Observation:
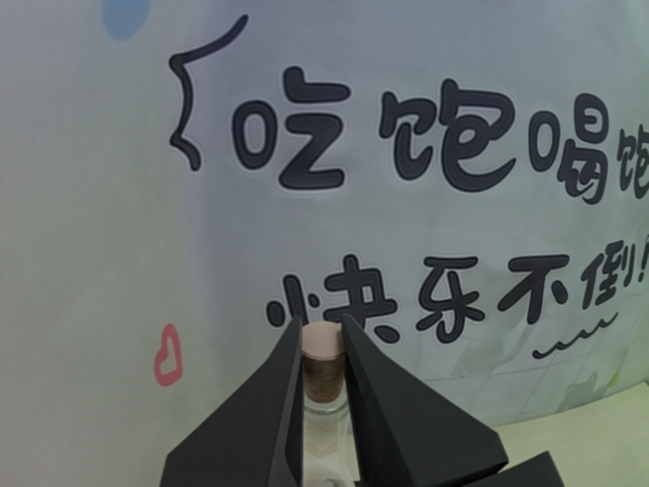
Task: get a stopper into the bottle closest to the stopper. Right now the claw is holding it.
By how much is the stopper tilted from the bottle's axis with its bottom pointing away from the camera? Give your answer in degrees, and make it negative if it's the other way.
2

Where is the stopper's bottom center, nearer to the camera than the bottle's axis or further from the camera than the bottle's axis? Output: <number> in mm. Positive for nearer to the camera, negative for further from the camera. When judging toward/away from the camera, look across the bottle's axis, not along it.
1.6

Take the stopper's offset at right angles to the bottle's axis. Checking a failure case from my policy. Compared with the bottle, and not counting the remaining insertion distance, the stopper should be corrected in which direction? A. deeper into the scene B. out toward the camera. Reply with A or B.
A

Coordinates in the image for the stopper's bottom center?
(322, 390)

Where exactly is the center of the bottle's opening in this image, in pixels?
(322, 390)

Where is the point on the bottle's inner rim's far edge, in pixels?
(323, 373)

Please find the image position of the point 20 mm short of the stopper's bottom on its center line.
(323, 361)

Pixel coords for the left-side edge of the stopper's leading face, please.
(304, 389)

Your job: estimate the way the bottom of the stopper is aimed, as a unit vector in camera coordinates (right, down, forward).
[-0.02, 0.92, 0.38]
